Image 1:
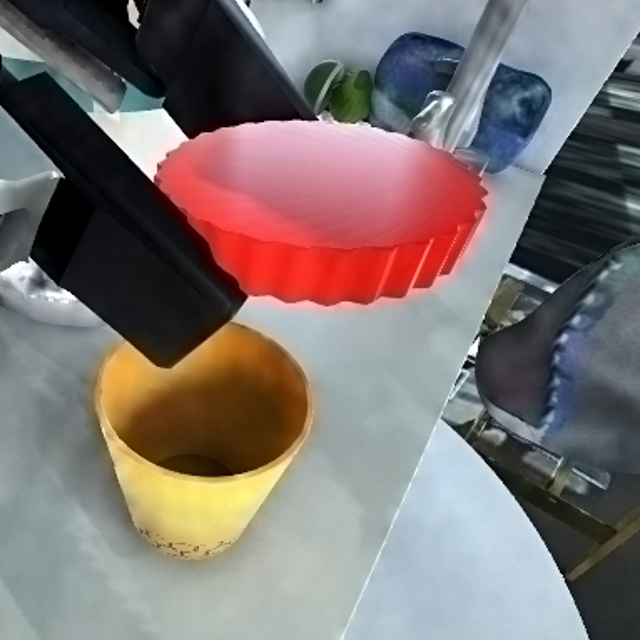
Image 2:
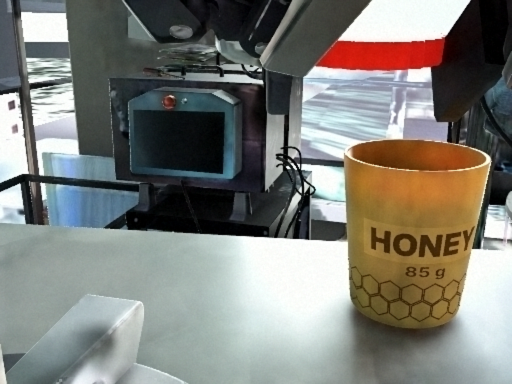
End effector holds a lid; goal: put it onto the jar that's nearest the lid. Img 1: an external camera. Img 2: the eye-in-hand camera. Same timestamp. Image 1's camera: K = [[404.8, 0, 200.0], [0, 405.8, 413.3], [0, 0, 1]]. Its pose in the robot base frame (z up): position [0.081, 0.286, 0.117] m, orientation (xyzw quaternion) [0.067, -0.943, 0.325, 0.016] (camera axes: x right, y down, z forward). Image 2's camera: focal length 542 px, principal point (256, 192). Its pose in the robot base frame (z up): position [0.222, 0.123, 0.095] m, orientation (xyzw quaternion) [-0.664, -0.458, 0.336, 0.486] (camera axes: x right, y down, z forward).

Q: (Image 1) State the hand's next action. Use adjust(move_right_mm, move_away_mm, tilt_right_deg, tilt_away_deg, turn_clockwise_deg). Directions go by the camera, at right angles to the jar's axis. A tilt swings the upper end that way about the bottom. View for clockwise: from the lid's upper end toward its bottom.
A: adjust(-11.5, -15.5, 5, -1, 0)
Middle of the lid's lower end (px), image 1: (304, 218)
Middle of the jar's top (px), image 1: (205, 385)
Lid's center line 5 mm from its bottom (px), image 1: (310, 187)
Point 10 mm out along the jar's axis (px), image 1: (210, 349)
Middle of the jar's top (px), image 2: (414, 152)
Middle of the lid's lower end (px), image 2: (359, 57)
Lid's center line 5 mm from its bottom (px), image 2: (361, 40)
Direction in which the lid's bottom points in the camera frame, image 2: [-0.01, 0.92, 0.38]
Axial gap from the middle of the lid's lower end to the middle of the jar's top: 29.3 mm
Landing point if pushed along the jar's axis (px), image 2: (354, 147)
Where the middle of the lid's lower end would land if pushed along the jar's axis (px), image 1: (268, 346)
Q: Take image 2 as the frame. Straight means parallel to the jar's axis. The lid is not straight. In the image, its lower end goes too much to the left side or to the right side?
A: left
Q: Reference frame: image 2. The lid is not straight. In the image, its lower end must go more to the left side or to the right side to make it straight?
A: right
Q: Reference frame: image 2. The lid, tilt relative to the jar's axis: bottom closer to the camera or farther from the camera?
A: Farther
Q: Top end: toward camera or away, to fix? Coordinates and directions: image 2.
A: away
